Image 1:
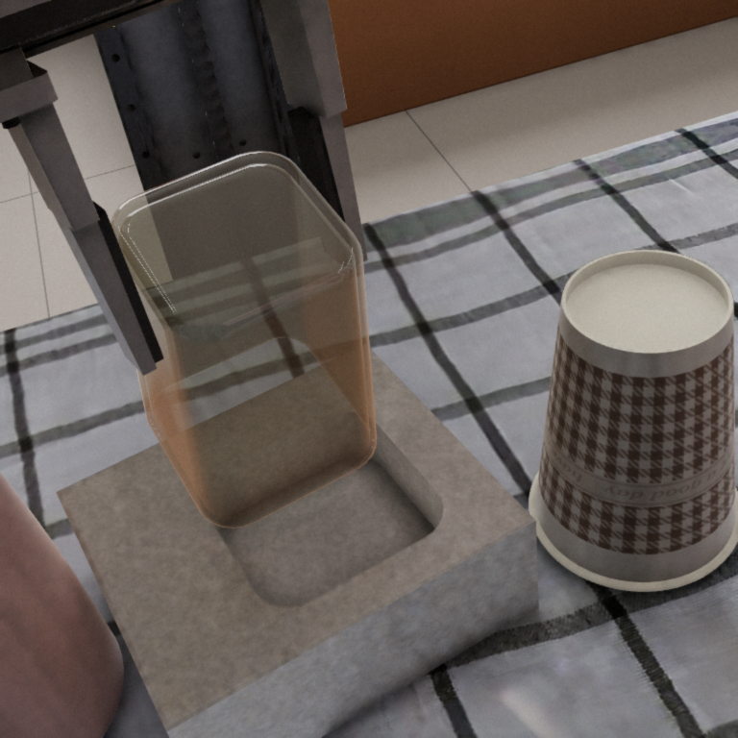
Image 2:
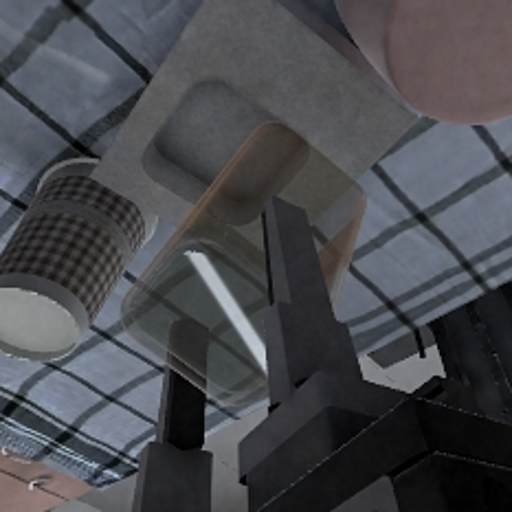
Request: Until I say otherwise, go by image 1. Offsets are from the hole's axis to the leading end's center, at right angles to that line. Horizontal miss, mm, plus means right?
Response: -12 mm
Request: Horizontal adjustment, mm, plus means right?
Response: 12 mm
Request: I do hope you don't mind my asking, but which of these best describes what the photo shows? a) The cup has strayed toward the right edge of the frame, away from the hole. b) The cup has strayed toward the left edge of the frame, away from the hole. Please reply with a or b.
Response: b
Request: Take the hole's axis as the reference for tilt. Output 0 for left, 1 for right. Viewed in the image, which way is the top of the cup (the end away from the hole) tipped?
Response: 1
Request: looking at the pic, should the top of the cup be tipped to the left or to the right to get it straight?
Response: left
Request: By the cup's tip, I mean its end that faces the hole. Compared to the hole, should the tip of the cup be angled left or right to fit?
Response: Right.
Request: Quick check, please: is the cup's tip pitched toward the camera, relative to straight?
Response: No
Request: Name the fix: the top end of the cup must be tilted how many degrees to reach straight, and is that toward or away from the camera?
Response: 13 degrees away from the camera
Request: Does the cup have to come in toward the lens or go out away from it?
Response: in
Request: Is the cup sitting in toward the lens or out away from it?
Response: out
